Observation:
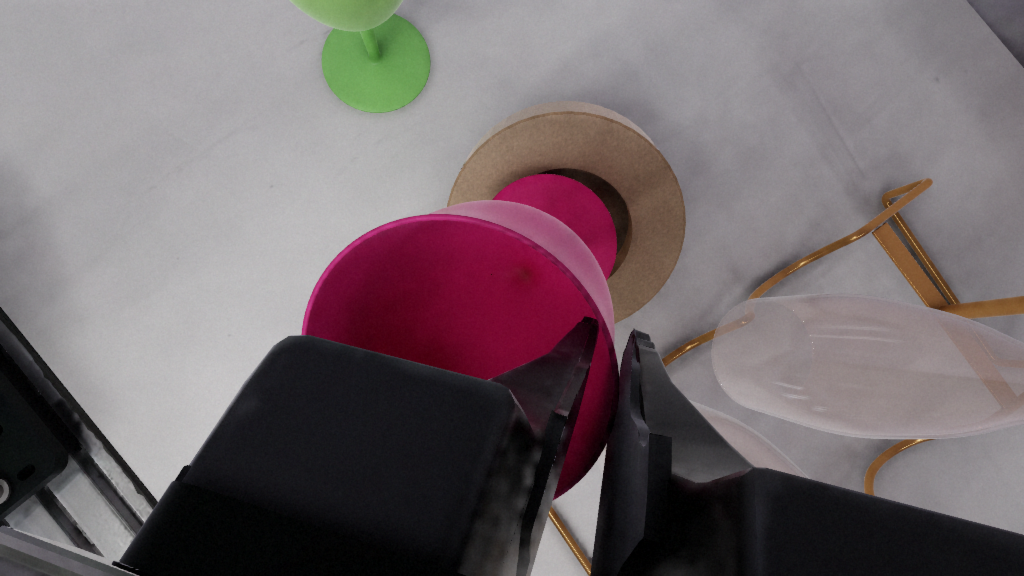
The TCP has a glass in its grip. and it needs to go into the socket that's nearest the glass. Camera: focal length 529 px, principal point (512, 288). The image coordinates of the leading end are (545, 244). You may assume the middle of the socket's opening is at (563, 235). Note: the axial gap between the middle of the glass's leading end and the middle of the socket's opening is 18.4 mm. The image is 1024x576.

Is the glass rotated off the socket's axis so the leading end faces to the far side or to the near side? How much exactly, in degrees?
12.3° to the far side

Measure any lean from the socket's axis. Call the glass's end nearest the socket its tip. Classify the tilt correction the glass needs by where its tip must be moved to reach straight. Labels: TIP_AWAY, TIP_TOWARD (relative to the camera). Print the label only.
TIP_TOWARD

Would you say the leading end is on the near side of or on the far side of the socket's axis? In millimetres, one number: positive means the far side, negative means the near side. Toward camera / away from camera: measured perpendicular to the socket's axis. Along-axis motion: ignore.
-2.4

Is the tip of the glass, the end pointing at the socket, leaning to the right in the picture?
Yes

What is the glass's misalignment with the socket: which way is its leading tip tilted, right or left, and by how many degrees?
Right, 7.8 degrees
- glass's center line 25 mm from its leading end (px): (538, 254)
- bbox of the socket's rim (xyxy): [496, 168, 632, 294]
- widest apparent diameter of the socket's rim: 137 px
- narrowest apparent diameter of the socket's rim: 125 px
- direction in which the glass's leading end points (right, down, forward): [0.21, -0.28, 0.94]
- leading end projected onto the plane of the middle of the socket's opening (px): (546, 231)
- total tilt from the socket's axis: 14.6°
